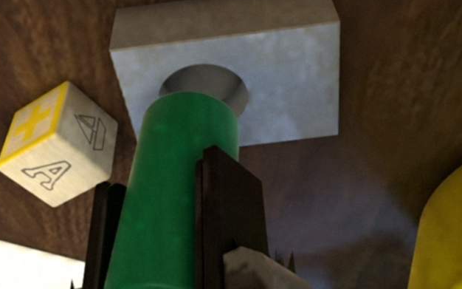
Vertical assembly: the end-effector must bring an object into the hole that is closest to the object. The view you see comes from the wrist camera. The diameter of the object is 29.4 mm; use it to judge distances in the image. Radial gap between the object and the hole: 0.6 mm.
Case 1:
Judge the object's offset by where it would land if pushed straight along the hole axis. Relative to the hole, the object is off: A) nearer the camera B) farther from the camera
A

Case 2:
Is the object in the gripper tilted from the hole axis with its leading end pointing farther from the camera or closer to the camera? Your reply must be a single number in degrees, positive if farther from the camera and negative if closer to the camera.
-1.0

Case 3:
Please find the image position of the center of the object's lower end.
(191, 125)

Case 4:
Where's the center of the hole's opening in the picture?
(203, 98)

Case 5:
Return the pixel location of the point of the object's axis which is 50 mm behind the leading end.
(170, 281)

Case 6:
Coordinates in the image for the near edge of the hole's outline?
(202, 63)

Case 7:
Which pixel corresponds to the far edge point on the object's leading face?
(192, 157)

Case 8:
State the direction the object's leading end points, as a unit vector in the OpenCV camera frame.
[0.06, -0.62, 0.78]

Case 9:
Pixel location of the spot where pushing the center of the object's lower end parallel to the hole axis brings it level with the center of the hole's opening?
(190, 83)

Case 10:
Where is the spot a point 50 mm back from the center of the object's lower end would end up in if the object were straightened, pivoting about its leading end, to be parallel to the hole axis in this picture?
(193, 280)
